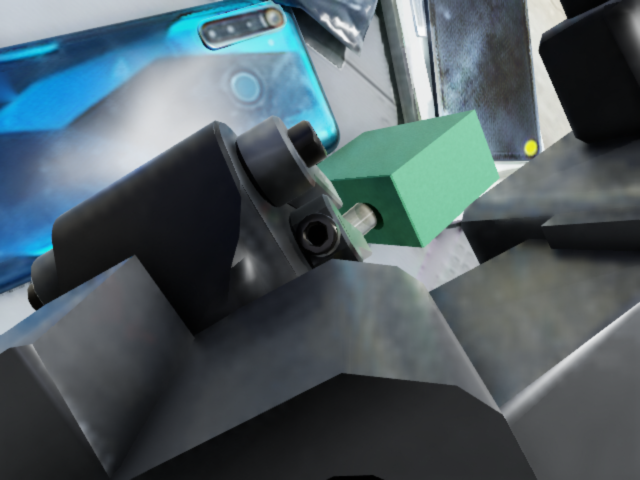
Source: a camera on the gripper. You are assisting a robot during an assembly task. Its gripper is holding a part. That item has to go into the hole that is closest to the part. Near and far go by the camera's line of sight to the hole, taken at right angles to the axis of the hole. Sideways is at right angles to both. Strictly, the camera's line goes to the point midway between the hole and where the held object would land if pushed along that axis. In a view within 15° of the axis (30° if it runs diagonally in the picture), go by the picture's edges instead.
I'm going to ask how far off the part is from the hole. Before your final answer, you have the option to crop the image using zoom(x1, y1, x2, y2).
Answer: zoom(300, 160, 400, 260)
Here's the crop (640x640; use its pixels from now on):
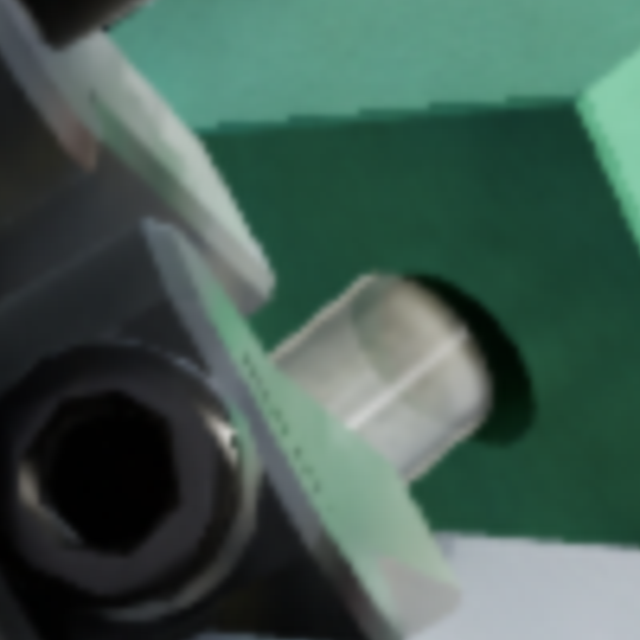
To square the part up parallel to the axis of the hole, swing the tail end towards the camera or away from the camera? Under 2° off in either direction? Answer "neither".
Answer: neither
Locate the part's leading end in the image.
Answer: (420, 351)
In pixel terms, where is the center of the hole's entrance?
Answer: (456, 360)
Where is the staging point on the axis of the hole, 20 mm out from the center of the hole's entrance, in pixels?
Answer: (222, 551)
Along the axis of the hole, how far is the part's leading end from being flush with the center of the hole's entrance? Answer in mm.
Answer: 3 mm
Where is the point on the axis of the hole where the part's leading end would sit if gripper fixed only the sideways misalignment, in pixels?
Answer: (424, 386)
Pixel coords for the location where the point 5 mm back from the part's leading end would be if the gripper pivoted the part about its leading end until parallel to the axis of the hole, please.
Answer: (362, 397)
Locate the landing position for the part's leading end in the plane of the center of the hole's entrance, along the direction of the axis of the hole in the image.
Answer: (452, 324)
